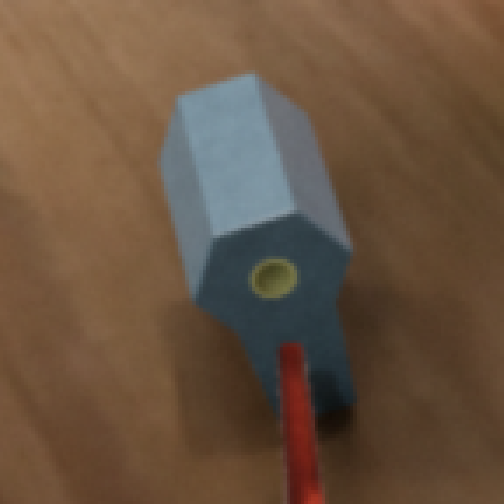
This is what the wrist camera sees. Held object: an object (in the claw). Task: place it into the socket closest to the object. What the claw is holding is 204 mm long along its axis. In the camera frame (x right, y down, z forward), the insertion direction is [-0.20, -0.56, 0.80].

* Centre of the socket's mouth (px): (273, 278)
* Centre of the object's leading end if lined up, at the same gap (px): (287, 325)
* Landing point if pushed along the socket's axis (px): (276, 300)
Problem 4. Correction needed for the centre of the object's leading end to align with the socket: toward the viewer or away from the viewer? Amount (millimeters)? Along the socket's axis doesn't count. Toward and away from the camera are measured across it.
Toward, 4 mm
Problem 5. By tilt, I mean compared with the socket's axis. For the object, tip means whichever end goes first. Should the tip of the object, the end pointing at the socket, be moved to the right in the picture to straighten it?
No
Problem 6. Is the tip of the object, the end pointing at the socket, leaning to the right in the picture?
Yes
